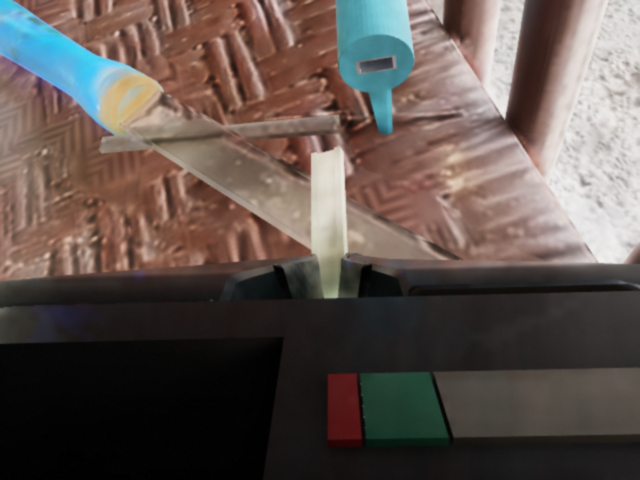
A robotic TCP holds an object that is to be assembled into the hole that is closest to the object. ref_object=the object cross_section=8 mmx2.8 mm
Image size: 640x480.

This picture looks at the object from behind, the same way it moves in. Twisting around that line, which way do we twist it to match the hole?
Clockwise.
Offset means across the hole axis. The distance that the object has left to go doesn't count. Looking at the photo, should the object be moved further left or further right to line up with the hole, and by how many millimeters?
Further right, 14.3 mm
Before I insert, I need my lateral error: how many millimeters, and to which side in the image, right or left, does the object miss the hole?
14.3 mm, left
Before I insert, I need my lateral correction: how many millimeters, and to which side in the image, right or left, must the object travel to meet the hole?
14.3 mm, right
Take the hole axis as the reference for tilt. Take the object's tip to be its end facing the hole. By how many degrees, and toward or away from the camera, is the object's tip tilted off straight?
2 degrees, toward the camera.
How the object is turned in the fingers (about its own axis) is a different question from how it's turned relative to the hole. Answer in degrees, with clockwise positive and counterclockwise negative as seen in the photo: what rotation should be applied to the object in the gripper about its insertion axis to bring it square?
+20°
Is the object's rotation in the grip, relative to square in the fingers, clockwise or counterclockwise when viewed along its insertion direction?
Counterclockwise
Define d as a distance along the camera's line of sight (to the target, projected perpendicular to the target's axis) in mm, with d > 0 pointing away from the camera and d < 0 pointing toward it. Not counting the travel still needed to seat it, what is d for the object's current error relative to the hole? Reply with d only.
3.5
